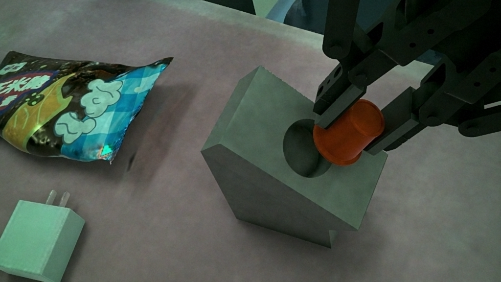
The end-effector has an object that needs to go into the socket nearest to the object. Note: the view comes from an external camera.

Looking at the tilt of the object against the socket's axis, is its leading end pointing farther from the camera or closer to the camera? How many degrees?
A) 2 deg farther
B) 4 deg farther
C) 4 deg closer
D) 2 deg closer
C
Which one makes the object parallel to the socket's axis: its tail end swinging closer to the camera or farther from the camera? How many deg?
Closer, 4 deg
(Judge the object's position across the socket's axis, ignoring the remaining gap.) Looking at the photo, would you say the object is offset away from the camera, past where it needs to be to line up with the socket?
Yes
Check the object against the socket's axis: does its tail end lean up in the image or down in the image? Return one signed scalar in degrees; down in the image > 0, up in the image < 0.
-15
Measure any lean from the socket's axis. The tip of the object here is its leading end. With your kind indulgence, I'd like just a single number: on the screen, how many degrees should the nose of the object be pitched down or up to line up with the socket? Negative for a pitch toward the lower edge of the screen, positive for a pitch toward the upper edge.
+15°
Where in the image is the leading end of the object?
x=337, y=140
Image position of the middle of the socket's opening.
x=309, y=148
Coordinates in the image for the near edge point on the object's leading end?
x=315, y=145
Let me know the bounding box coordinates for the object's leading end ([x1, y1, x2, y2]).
[312, 115, 360, 166]
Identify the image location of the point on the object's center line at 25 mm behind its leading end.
x=363, y=120
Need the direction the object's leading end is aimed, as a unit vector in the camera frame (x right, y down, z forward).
[-0.38, 0.41, 0.83]
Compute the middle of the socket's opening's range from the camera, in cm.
25.9 cm
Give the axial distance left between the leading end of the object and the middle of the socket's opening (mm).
5.4 mm
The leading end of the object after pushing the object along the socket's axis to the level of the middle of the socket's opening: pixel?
x=331, y=141
